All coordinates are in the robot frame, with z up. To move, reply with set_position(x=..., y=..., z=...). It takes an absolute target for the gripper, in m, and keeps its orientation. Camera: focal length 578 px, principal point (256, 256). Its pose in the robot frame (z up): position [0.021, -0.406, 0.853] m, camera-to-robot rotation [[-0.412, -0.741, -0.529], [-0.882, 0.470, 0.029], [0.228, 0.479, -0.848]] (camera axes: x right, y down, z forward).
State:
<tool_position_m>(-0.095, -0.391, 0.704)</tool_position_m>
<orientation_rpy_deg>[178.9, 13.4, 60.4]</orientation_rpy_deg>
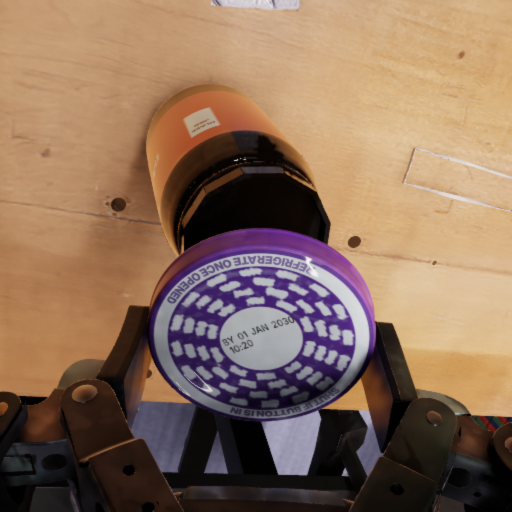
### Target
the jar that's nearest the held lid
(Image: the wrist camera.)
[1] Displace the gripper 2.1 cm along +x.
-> set_position(x=-0.074, y=-0.391, z=0.704)

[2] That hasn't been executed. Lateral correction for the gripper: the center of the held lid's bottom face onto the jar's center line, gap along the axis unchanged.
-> set_position(x=-0.105, y=-0.401, z=0.704)

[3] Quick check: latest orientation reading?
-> [178.9, 13.4, 60.4]
